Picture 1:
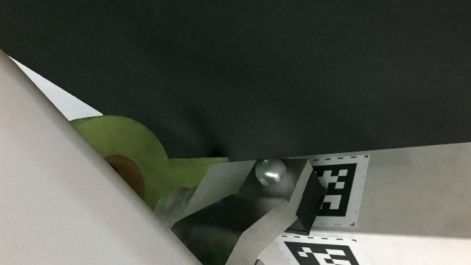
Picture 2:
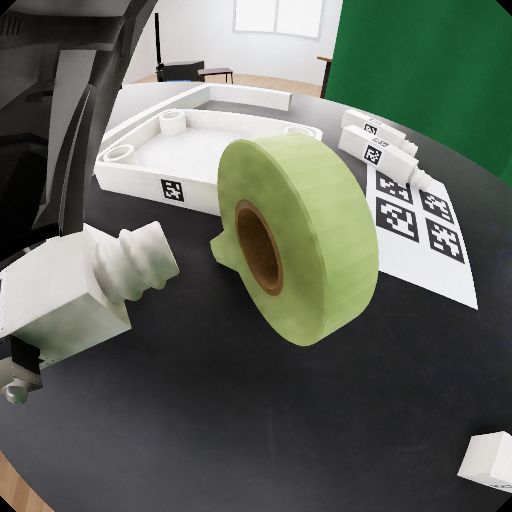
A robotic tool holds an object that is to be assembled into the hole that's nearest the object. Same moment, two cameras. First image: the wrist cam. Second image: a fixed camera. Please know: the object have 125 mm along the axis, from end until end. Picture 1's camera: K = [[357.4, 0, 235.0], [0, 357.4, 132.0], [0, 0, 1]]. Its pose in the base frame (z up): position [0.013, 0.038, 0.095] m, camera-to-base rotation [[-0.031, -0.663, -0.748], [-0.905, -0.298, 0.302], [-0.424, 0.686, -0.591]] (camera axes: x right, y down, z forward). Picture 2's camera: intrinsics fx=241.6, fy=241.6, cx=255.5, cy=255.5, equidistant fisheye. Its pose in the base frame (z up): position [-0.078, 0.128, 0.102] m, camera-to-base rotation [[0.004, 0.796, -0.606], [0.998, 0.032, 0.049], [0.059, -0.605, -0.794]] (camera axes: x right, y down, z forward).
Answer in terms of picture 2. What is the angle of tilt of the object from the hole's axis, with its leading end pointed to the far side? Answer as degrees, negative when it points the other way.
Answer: -1.4
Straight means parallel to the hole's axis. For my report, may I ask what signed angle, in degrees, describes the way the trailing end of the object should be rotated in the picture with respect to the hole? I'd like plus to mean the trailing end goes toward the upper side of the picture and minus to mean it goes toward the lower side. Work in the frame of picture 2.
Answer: +4.2°
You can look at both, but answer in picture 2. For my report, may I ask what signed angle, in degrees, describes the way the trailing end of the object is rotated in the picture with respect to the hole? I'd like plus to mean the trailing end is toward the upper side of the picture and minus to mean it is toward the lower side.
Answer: -4.2°
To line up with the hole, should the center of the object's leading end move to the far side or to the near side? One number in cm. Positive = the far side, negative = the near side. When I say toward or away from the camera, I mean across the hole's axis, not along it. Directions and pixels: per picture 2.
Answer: -0.88
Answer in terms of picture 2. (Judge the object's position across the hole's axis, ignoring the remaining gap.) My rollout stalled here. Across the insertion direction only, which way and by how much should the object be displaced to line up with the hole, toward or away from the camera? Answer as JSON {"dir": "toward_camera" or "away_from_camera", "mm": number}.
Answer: {"dir": "toward_camera", "mm": 8.8}
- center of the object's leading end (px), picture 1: (170, 214)
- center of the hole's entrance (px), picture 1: (115, 191)
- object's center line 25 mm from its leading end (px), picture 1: (212, 215)
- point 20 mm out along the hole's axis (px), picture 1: (142, 194)
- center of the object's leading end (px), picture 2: (168, 246)
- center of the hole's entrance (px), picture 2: (255, 248)
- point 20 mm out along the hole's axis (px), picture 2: (199, 269)
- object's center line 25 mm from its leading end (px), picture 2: (106, 276)
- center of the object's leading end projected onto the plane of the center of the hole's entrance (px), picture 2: (238, 223)
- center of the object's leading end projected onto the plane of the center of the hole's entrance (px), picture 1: (133, 209)
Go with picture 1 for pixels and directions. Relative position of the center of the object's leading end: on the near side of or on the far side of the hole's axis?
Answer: far side
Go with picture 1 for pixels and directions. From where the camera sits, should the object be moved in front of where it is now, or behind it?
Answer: in front
